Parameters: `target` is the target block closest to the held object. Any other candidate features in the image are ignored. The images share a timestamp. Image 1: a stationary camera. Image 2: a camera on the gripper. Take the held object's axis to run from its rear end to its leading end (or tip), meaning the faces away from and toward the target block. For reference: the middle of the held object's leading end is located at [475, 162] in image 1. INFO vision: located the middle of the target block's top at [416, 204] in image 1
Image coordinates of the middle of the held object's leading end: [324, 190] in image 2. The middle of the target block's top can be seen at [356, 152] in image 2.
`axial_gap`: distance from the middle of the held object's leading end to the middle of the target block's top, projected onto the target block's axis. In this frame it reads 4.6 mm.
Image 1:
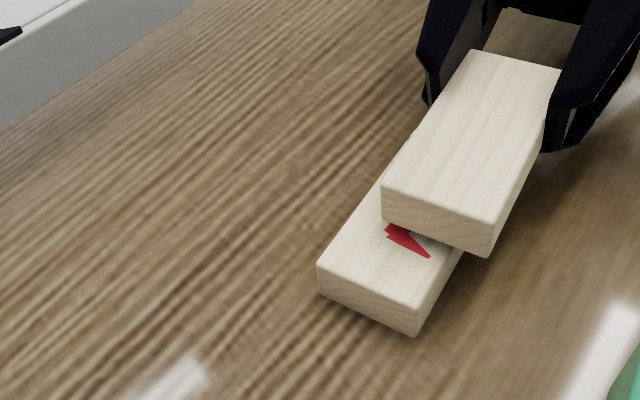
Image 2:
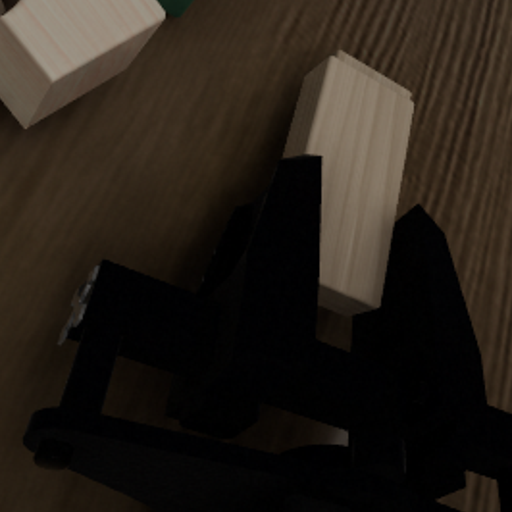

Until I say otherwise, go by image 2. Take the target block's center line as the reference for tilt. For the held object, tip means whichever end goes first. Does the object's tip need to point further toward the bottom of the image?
No

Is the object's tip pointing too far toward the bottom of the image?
Yes

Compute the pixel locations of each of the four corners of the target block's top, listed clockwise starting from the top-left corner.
[339, 45], [414, 91], [375, 270], [285, 228]

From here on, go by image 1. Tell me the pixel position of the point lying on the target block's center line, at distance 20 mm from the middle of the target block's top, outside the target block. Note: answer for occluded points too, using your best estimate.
[420, 147]

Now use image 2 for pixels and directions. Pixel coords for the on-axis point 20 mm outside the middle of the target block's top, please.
[400, 130]

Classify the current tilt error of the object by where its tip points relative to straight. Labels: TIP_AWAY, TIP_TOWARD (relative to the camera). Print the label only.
TIP_TOWARD

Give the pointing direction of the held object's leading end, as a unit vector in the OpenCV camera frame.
[-0.54, 0.35, 0.77]

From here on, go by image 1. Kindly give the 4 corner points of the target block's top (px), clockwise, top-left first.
[415, 124], [507, 153], [417, 310], [312, 262]

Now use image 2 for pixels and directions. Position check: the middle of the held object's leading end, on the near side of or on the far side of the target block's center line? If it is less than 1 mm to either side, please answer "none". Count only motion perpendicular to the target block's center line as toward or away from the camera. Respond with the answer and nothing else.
near side

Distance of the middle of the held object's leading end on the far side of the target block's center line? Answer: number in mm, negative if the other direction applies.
-19

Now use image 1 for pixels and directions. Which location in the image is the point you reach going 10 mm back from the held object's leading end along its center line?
[479, 134]

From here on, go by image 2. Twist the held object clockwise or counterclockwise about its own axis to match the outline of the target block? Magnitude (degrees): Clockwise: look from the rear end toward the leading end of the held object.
clockwise, 1°

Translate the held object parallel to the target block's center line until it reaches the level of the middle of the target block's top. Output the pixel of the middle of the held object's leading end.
[314, 194]

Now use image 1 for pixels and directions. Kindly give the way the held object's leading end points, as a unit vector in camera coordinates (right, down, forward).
[0.10, 0.65, 0.75]

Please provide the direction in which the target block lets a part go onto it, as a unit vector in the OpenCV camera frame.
[0.08, 0.68, 0.73]

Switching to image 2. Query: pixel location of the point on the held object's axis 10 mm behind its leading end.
[346, 178]

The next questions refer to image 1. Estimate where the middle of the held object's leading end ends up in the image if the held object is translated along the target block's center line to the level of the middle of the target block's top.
[473, 174]

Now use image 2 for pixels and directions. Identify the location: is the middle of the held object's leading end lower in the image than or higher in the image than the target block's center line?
lower

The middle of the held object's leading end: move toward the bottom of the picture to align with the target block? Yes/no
no
